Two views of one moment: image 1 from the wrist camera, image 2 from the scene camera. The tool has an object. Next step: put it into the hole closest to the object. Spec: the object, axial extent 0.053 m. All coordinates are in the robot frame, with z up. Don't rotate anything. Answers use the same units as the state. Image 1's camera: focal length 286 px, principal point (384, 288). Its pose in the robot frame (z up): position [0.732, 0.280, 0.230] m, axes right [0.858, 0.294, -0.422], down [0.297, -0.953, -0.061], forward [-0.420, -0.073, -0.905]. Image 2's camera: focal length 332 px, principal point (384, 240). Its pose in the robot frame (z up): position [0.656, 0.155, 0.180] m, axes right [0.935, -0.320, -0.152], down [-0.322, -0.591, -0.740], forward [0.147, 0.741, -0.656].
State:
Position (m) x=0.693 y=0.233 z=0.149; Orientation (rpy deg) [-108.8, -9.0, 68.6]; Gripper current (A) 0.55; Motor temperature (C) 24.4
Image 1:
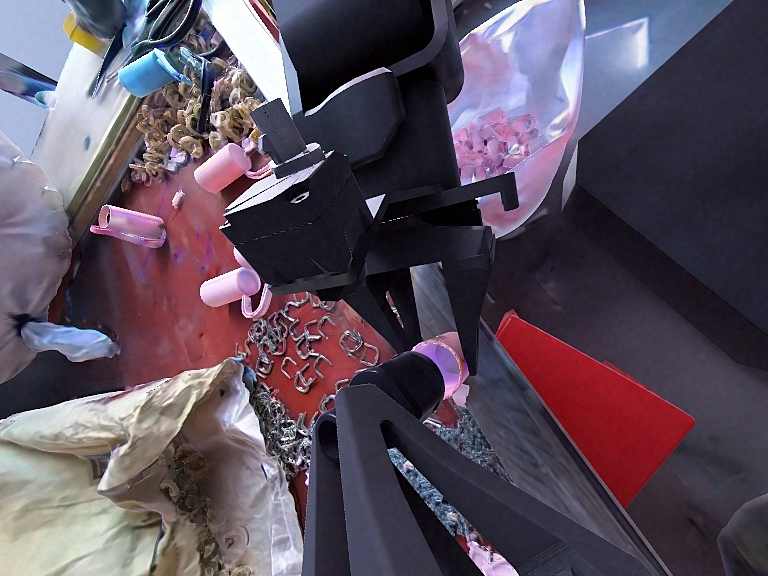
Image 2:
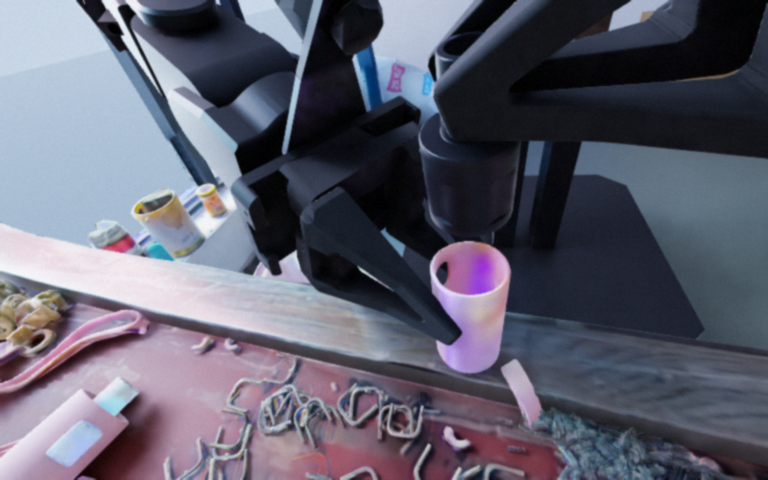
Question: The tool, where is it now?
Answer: x=0.693 y=0.233 z=0.149

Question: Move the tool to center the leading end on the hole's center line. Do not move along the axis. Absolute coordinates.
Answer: x=0.693 y=0.232 z=0.149

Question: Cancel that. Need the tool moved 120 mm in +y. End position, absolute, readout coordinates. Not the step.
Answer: x=0.693 y=0.353 z=0.149
